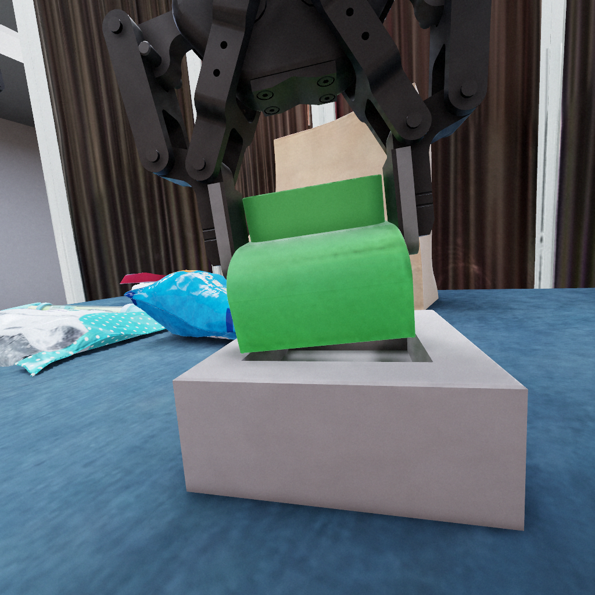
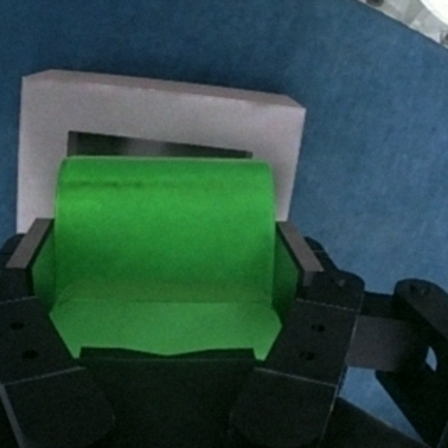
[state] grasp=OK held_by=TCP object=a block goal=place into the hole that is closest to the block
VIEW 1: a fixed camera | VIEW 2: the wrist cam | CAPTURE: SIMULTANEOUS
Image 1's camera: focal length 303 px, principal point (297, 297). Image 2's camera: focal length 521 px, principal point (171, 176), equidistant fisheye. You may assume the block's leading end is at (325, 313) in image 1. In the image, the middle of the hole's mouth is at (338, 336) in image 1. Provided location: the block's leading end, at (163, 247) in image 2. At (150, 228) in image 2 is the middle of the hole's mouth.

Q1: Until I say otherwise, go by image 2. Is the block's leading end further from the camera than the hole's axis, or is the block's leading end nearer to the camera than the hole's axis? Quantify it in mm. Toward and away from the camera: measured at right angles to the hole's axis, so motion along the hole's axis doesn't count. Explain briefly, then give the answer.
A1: Image 2: leading end at (163, 247), hole at (150, 228)
Image 1: leading end at (325, 313), hole at (338, 336)
Let g be the gap along the axis, d the offset away from image 2's camera, and s the offset to the right in image 2
s ≈ 5.6 mm
In image 2 it looks 5.5 mm out along the axis: 0.37 g + 0.93 d - 0.04 s = 5.5
In image 1 it looks 10.3 mm out along the axis: 0.97 g + 0.25 d + 0.05 s = 10.3
Solving: g = 9.7 mm, d = 2.3 mm
Final answer: 2.3 mm further

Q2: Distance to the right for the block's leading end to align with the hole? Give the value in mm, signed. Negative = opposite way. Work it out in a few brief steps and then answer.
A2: Leading end at (163, 247), hole at (150, 228)
Gap along the axis ≈ 9.8 mm
Pushed straight in, it lands at (164, 236)
Its miss has a component of 15.4 px to the right
Scale that way ≈ 2.75 px/mm
Offset = 15.4 / 2.75 = 5.6 mm
Final answer: -5.6

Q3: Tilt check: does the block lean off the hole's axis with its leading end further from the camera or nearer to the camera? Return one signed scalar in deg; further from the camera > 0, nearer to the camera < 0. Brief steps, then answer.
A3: If it were straight, the block would be seen about 24° from end-on
It's seen about 13° from end-on
Its rear end leans 24 - 13 = 11° nearer to the camera, so its leading end points further from the camera
Final answer: 11

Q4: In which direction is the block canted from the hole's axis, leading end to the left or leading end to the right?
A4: left

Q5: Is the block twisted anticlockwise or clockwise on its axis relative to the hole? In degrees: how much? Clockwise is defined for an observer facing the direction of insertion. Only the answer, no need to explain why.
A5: 5° anticlockwise

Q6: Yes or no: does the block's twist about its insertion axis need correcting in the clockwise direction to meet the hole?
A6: Yes
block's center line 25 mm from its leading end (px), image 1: (318, 259)
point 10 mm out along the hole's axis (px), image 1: (337, 314)
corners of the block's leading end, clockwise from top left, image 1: (271, 299), (385, 285), (416, 337), (240, 354)
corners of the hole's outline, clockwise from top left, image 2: (68, 130), (253, 151), (226, 314), (60, 293)
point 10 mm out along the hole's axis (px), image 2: (148, 238)
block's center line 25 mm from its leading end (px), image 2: (163, 265)
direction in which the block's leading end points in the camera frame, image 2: [-0.02, -0.08, 1.00]
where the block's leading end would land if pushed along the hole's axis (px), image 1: (327, 334)

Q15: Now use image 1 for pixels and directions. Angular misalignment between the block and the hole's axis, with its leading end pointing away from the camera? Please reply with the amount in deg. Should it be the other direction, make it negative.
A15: 11

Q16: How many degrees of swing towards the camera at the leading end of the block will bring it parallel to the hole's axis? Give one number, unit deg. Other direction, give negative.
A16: 11

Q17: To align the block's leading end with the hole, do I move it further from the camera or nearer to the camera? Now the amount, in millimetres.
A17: 3.2 mm nearer
